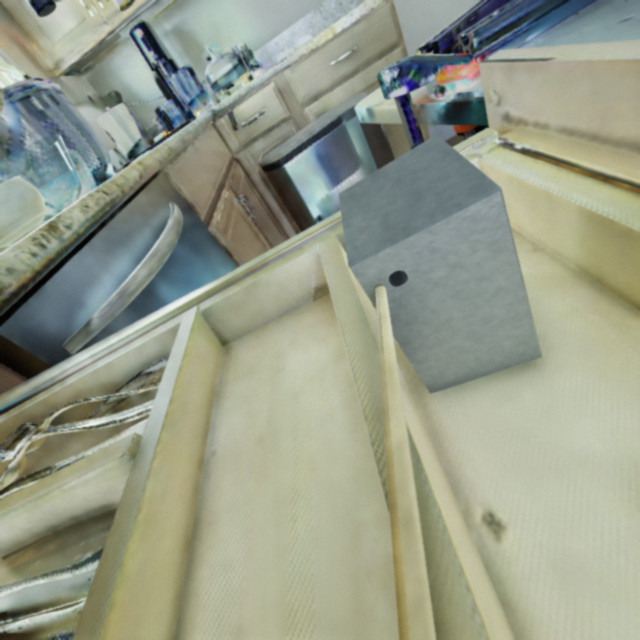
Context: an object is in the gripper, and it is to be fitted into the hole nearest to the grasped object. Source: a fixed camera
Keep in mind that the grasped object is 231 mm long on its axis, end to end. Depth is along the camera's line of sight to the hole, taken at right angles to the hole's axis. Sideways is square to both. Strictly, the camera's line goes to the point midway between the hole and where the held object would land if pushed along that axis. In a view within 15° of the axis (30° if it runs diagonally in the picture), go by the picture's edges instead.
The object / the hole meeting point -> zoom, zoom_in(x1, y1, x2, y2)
zoom_in(320, 250, 440, 370)
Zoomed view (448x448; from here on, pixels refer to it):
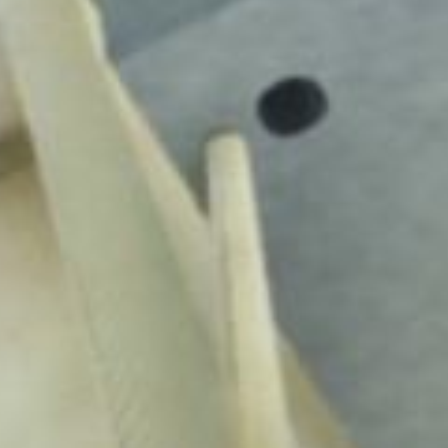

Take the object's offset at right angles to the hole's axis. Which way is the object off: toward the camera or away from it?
Away from the camera, 0.7 mm.

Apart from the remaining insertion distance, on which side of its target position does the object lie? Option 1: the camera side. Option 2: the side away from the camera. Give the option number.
2

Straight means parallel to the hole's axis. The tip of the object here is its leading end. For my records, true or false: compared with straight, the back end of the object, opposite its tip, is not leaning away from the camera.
False

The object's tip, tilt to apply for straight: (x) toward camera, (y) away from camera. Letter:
y

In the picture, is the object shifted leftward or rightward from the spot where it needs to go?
It's shifted leftward.

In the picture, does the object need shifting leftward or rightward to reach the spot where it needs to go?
It needs shifting rightward.

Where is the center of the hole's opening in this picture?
(291, 107)

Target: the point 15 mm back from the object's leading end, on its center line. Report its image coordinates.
(243, 310)

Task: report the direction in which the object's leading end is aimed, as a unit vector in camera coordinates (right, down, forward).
[0.03, -0.81, 0.59]

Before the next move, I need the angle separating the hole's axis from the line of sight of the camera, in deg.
36 degrees

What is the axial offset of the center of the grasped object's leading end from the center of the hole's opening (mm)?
1.5 mm

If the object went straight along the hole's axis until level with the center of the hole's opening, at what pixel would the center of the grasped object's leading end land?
(223, 135)
